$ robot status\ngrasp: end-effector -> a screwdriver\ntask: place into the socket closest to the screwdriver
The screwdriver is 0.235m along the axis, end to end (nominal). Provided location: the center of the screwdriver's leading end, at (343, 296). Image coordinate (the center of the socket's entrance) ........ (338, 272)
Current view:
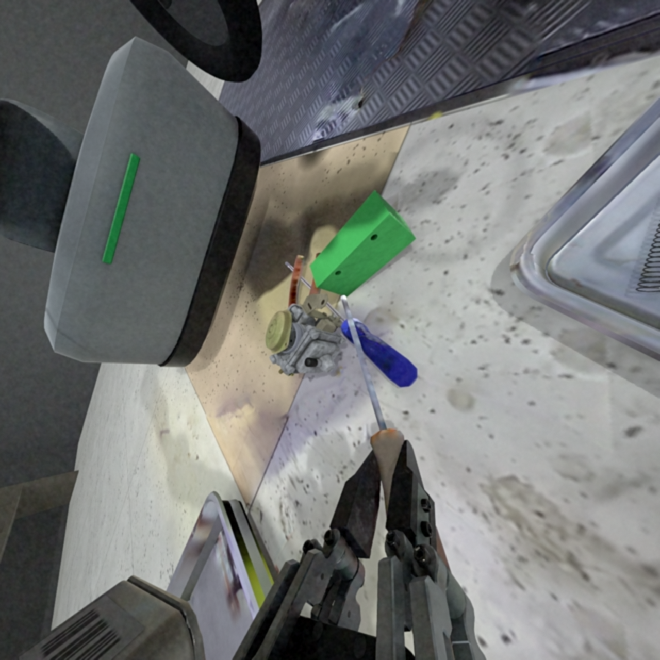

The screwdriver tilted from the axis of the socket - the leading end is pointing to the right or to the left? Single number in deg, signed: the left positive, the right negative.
-4

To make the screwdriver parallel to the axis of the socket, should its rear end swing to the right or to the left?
Right
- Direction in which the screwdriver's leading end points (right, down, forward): [-0.17, -0.83, 0.53]
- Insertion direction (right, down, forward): [-0.27, -0.87, 0.41]
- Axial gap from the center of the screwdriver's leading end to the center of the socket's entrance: 2.59 cm
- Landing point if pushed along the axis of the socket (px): (336, 278)

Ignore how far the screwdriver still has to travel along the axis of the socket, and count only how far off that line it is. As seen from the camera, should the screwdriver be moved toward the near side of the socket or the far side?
near

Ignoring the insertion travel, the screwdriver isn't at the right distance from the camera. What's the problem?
It's too far from the camera.

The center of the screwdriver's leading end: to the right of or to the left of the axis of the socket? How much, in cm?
0.41 cm left

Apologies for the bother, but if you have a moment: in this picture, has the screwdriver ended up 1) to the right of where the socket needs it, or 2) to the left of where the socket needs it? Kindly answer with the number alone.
2

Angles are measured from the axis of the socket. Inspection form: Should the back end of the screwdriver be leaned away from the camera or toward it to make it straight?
The back end should be leaned 9° away from the camera.
